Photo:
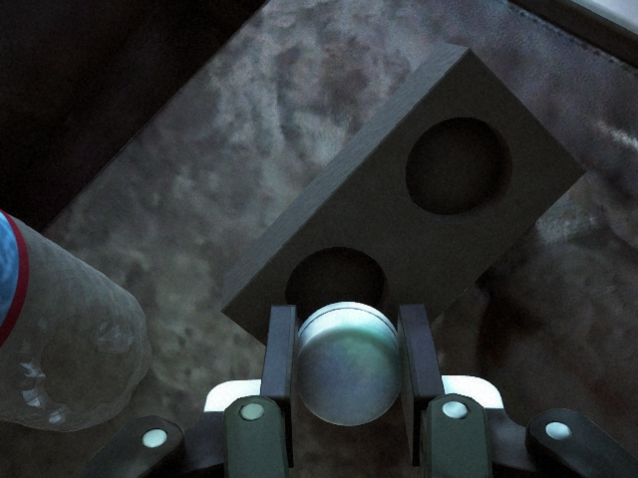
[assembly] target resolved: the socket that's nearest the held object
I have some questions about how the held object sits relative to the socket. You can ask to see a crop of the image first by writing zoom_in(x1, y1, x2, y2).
zoom_in(210, 190, 450, 430)
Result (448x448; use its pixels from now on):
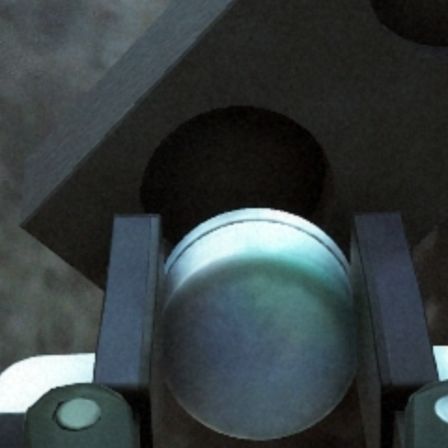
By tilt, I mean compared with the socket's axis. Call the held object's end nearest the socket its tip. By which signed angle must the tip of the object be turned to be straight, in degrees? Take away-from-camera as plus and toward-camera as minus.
-7°
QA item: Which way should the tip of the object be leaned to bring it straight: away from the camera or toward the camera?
The tip should be leaned 7° toward the camera.
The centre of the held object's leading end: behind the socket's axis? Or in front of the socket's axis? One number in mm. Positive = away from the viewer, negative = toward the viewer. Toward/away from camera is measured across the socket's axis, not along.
10.4
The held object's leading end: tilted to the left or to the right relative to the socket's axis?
Right
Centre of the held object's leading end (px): (256, 303)
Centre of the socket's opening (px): (238, 198)
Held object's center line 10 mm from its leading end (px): (259, 330)
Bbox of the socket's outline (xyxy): [140, 106, 334, 286]
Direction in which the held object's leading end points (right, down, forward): [0.00, -0.21, 0.98]
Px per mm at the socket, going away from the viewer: 6.1
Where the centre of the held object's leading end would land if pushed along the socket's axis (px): (245, 261)
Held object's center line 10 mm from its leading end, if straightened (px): (266, 337)
